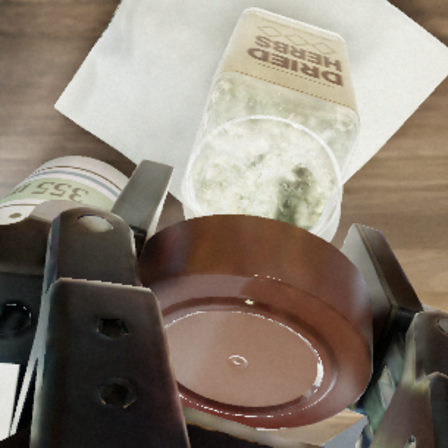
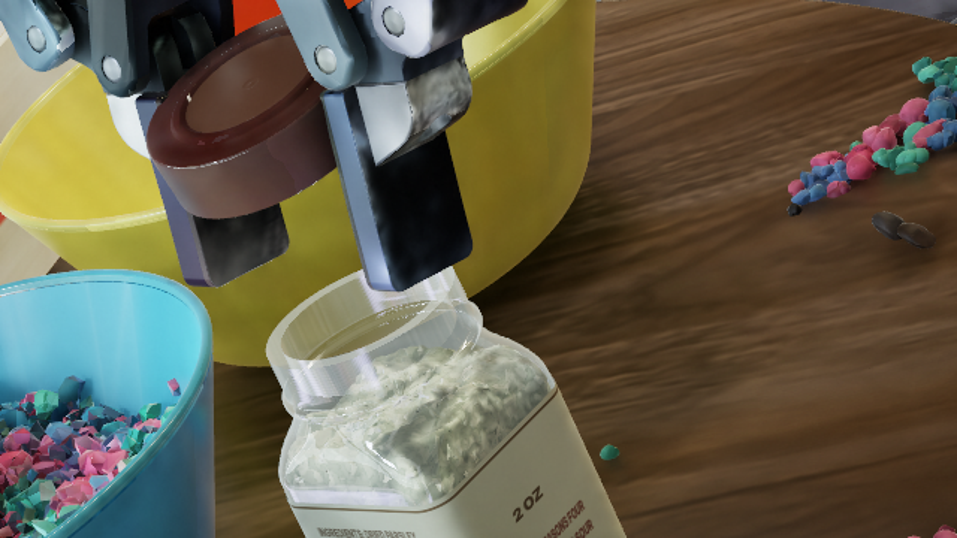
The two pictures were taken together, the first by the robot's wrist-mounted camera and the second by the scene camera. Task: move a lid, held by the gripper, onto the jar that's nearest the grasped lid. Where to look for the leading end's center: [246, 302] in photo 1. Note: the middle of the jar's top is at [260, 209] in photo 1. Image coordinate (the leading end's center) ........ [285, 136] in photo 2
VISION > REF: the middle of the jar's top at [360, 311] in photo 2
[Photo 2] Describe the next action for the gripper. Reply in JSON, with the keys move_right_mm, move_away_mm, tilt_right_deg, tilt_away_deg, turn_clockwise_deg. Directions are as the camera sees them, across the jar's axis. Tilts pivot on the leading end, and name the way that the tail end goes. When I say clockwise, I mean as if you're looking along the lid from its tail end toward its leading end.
{"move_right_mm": -1.6, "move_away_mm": -2.1, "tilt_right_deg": 7, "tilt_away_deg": 7, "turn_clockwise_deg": 0}
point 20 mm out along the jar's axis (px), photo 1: [253, 260]
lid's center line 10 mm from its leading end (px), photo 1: [239, 349]
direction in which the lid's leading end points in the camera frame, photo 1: [0.14, -0.60, 0.79]
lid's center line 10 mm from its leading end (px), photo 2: [257, 94]
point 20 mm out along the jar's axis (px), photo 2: [315, 219]
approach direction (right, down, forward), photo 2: [0.39, 0.84, 0.38]
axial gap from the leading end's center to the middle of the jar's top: 3.61 cm
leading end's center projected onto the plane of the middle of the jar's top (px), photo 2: [365, 304]
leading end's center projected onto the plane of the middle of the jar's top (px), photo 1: [261, 200]
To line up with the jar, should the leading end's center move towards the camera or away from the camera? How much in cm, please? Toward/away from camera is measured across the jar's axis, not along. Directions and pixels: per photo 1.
away, 0.26 cm
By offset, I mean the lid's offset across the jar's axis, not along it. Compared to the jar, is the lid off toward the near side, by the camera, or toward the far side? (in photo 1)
Toward the near side, 2.6 mm.
